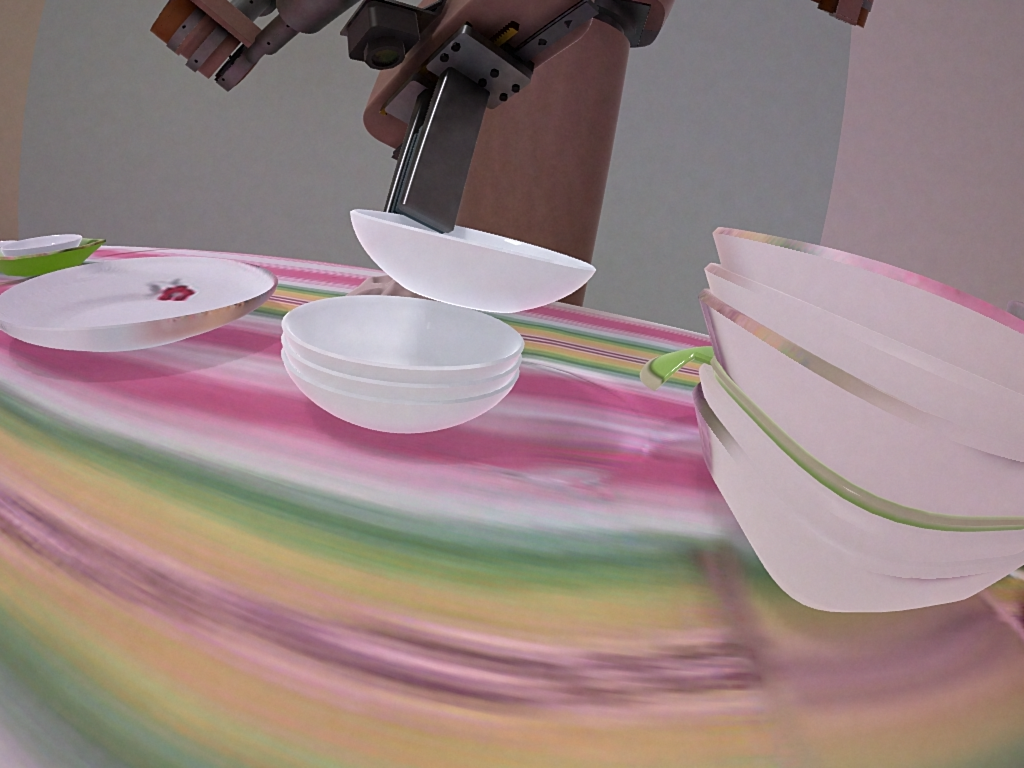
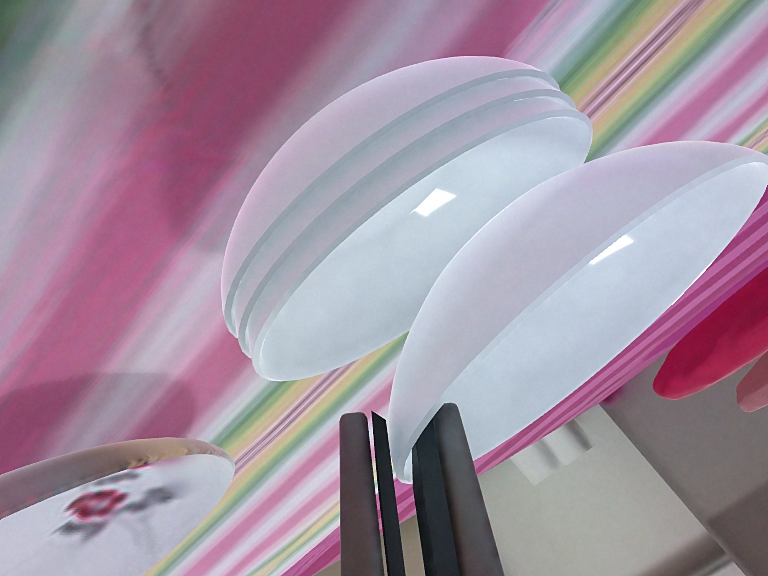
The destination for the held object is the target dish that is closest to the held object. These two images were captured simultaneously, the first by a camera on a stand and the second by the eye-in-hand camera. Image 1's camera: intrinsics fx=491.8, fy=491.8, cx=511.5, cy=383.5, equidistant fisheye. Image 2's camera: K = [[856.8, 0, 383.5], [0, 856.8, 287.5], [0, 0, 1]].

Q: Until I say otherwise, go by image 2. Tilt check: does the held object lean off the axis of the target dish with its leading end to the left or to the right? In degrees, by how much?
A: 3° left
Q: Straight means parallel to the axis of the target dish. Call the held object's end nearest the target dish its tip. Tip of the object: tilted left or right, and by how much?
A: Left by 3°
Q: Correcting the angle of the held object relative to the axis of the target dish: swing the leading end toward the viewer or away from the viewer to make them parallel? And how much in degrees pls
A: 4° toward
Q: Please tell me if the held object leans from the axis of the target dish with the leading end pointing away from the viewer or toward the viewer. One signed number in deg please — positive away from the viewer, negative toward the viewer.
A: 4
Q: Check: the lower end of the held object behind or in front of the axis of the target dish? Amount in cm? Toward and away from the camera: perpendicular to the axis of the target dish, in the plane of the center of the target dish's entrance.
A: 1.13 cm in front
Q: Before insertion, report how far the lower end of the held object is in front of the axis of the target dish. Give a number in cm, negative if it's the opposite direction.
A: 1.13
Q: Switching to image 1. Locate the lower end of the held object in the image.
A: (460,294)
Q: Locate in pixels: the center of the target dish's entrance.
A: (404,324)
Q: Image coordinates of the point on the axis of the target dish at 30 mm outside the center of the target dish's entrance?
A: (414,231)
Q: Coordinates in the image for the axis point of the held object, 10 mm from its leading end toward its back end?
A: (467,263)
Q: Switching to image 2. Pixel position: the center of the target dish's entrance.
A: (429,259)
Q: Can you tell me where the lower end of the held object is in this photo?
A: (511,253)
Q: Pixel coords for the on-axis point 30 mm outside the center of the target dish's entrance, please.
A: (525,384)
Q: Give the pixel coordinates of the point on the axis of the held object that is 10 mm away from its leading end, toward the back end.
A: (549,294)
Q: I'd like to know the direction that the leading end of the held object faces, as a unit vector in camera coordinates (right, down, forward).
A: [-0.59, -0.72, 0.36]
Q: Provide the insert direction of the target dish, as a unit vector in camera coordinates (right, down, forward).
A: [-0.57, -0.77, 0.29]
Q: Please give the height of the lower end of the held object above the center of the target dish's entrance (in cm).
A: 1.16
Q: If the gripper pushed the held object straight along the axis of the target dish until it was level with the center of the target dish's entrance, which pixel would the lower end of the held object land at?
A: (471,203)
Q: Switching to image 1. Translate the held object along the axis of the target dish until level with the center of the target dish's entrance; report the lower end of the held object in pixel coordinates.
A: (455,328)
